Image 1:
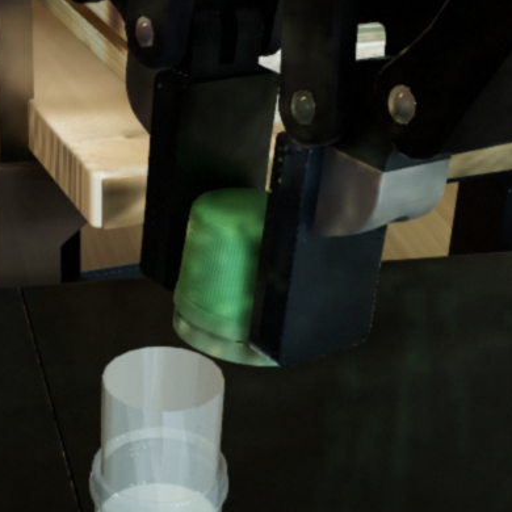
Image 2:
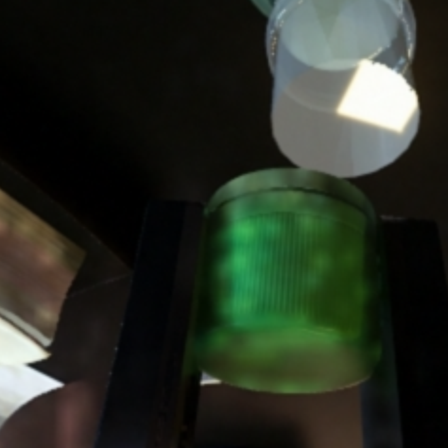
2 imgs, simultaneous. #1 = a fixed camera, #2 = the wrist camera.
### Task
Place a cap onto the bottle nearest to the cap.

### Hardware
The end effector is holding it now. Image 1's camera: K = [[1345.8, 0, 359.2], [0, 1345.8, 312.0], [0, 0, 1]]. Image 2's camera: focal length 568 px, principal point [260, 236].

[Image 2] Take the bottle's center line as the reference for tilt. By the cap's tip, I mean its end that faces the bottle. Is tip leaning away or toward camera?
toward
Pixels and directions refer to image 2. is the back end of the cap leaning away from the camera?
yes
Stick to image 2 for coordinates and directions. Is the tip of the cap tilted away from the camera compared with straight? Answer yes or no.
no
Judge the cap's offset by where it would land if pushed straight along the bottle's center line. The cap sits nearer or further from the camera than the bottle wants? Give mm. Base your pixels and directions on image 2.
Further, 11 mm.
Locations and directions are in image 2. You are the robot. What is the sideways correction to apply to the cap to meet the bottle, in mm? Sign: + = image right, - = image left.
+8 mm
